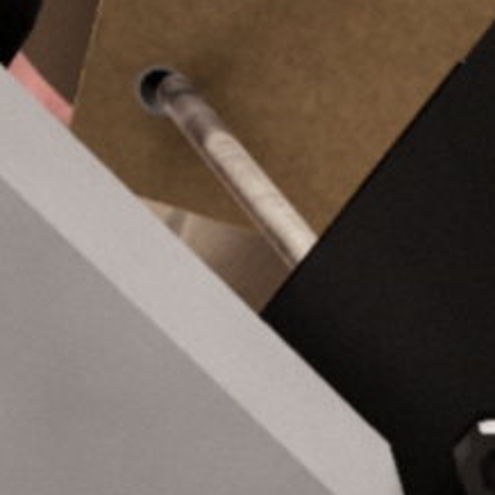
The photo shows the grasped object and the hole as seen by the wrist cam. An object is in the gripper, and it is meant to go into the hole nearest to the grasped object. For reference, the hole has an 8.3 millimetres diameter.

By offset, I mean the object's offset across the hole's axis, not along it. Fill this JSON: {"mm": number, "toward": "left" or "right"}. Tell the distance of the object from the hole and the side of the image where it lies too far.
{"mm": 2.1, "toward": "right"}
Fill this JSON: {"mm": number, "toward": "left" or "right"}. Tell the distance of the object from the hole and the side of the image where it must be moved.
{"mm": 2.1, "toward": "left"}
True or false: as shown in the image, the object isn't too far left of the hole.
True
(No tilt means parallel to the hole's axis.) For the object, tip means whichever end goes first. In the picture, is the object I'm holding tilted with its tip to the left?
Yes
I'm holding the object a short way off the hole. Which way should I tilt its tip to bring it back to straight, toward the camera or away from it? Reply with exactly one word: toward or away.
away
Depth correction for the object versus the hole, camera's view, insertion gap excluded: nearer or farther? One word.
farther
